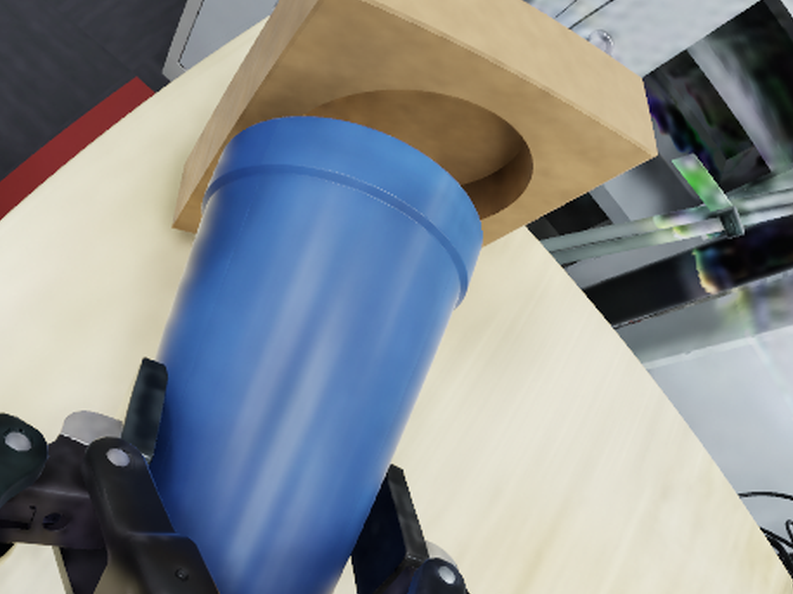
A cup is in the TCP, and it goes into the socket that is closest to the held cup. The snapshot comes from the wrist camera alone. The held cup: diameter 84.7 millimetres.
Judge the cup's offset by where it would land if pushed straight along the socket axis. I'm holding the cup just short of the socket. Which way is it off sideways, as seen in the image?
Left.
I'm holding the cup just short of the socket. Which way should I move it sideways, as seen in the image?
Right.
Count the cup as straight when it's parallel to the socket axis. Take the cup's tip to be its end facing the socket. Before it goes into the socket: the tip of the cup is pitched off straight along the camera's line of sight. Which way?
Away from the lens
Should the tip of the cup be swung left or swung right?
It should be swung left.
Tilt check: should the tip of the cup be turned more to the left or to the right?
left
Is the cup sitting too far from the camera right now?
No
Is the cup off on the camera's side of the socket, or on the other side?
the camera's side
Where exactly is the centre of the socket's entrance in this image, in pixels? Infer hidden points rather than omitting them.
[404, 171]
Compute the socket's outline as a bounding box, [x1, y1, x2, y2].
[277, 89, 532, 229]
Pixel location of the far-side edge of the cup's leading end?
[345, 277]
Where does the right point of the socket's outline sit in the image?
[530, 182]
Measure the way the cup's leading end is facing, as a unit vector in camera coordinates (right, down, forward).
[0.32, -0.89, 0.33]
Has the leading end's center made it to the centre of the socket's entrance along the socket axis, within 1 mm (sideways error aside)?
No
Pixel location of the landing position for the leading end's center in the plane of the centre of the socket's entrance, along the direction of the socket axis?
[351, 154]
